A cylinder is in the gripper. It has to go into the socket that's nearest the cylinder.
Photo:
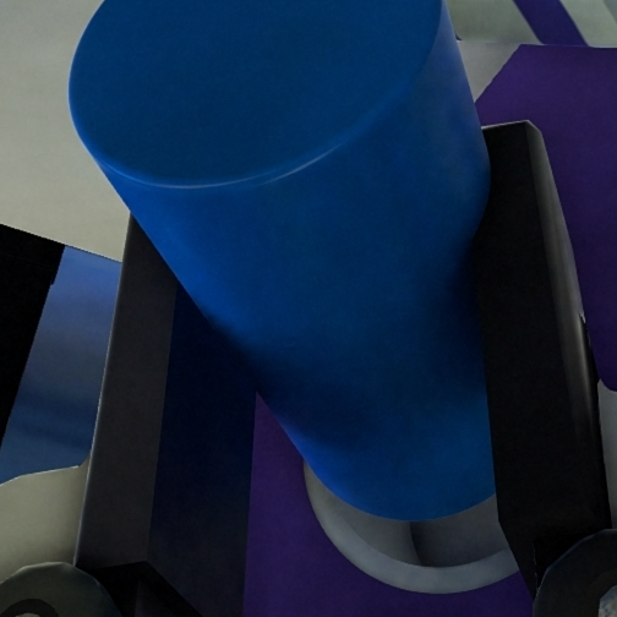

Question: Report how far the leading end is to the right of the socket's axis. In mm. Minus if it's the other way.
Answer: -1.1
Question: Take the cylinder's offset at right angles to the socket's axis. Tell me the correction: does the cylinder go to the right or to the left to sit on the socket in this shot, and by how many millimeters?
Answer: To the right, 1.1 millimeters
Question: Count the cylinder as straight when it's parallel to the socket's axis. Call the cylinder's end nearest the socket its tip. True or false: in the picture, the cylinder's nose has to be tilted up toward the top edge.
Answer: True
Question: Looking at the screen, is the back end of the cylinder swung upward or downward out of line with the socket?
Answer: upward
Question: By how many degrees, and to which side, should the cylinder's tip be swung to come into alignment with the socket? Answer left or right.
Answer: 9 degrees, right
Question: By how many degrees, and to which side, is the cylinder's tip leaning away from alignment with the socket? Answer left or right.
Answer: 9 degrees, left
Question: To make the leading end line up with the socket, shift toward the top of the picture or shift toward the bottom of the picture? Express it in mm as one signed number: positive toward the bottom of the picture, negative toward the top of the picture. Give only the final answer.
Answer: 3.0
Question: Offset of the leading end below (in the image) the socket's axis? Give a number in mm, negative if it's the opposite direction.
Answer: -3.0
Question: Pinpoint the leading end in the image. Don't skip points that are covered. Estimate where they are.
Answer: [419, 397]
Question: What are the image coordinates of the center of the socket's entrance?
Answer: [442, 432]
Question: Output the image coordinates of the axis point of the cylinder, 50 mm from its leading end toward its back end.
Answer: [284, 115]
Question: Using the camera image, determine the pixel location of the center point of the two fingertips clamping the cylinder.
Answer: [357, 224]
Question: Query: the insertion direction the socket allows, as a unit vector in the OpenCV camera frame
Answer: [0.46, 0.52, 0.72]
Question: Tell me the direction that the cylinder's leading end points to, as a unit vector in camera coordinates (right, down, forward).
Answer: [0.31, 0.60, 0.73]
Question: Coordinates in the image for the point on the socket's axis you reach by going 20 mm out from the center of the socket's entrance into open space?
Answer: [372, 363]
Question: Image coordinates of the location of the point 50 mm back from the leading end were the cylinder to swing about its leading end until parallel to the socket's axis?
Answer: [192, 169]
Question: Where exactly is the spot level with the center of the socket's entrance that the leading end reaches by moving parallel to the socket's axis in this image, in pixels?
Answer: [431, 409]
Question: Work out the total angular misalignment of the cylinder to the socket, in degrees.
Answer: 10°
